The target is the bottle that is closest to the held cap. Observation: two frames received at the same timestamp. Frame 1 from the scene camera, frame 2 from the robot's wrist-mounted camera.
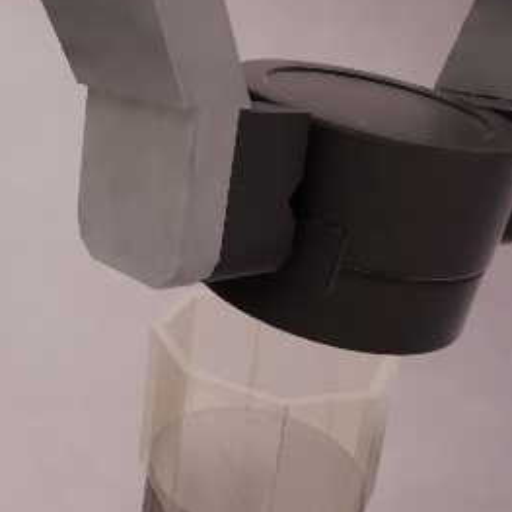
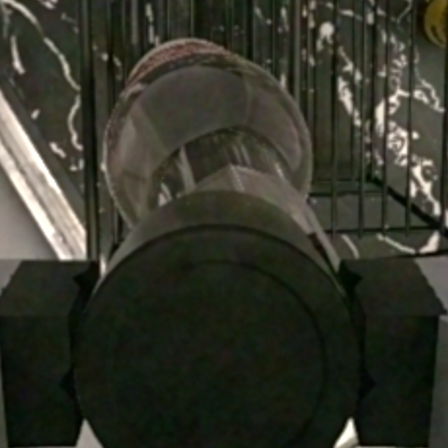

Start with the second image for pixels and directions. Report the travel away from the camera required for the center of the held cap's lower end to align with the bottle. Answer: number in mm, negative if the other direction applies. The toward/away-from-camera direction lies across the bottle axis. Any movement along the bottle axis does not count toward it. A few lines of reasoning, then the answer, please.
The second image: leading end at (218, 297), bottle at (253, 280)
The first image: leading end at (319, 282), bottle at (274, 338)
Let g be the gap along the axis, d the offset away from the second image's camera, and s the offset to the right in the second image
s ≈ -6.0 mm
In the second image it looks 0.6 mm out along the axis: 0.41 g + 0.91 d + 0.06 s = 0.6
In the first image it looks 7.5 mm out along the axis: 0.88 g + 0.22 d - 0.41 s = 7.5
Solving: g = 6.2 mm, d = -1.7 mm
=> 1.7

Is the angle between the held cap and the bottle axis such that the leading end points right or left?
right

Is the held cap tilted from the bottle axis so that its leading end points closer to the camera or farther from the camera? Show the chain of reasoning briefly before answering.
If it were straight, the held cap would be seen about 25° from end-on
It's seen about 20° from end-on
Its back end leans 25 - 20 = 5° closer to the camera, so its leading end points farther from the camera
=> farther
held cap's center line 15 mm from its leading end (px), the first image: (355, 166)
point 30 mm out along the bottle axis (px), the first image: (309, 93)
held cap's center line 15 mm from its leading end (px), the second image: (217, 339)
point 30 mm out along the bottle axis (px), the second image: (291, 384)
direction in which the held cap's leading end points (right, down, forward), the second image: [0.01, -0.05, 1.00]
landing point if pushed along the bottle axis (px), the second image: (215, 281)
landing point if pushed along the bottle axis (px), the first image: (312, 327)

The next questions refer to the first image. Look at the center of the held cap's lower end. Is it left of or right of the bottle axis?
right

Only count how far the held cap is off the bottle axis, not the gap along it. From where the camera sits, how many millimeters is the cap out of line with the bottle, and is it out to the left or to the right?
4.3 mm, to the right
